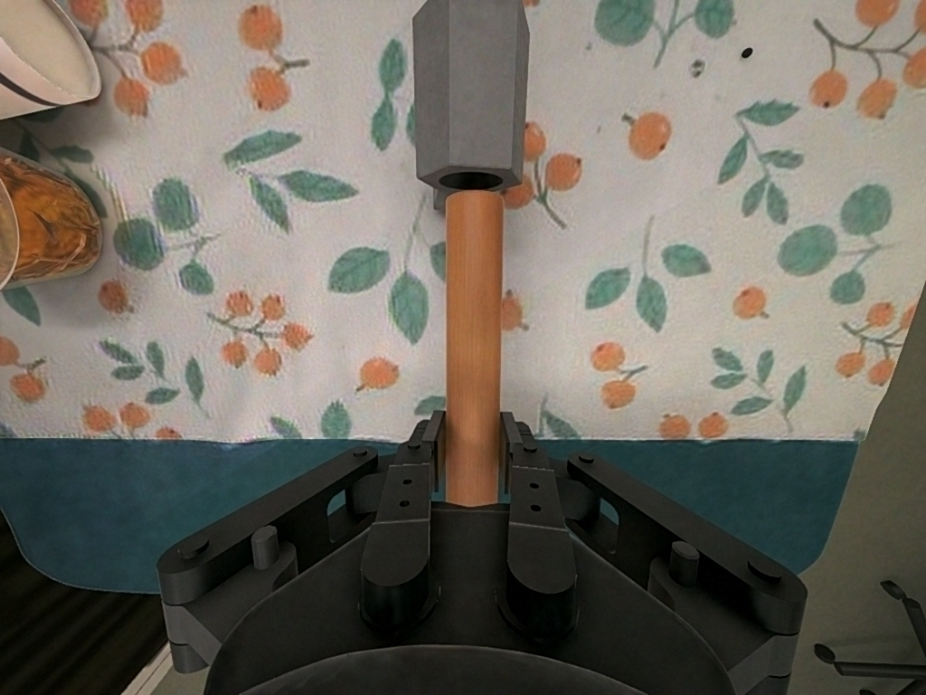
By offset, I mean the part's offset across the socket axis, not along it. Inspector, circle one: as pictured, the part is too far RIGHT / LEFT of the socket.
Right

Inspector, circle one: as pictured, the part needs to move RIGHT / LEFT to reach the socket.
Left

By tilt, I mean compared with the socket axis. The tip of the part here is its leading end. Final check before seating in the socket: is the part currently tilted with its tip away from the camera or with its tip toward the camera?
It is tilted with its tip 5° away from the camera.

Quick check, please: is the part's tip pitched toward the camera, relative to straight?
No
